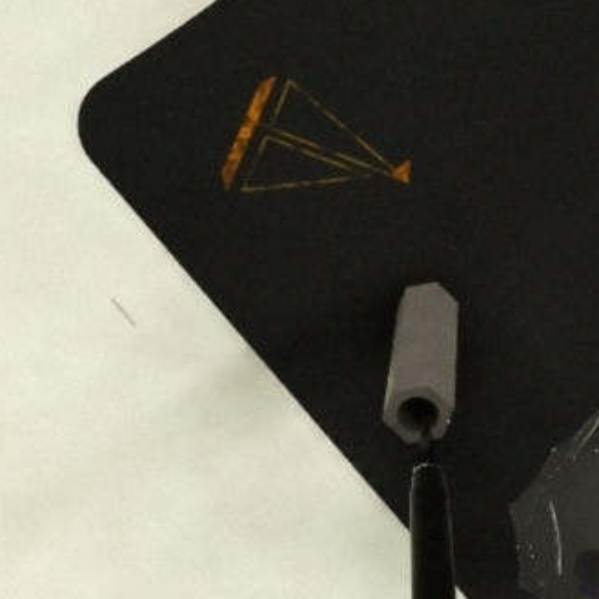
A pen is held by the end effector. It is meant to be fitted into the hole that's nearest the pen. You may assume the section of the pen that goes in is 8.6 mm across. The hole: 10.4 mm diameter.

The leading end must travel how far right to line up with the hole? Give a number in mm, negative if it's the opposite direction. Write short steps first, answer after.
Leading end at (426, 428), hole at (417, 414)
Gap along the axis ≈ 4.8 mm
Pushed straight in, it lands at (426, 417)
Its miss has a component of 9.1 px right
Scale that way ≈ 4.04 px/mm
Offset = 9.1 / 4.04 = 2.3 mm
Answer: -2.3
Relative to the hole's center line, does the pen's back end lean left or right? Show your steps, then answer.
Leading end at (426, 428)
50 mm back along its center line: (432, 566)
If it were straight, that would be at (415, 567)
The difference has a component of 16.9 px right
At about 5.0 px/mm, that's 16.9 / 5.0 = 3.4 mm
Its back end leans asin(3.4 / 50) = 4° that way, so its leading end points left
Answer: right
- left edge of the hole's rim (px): (396, 413)
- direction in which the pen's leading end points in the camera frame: [-0.03, -0.56, 0.83]
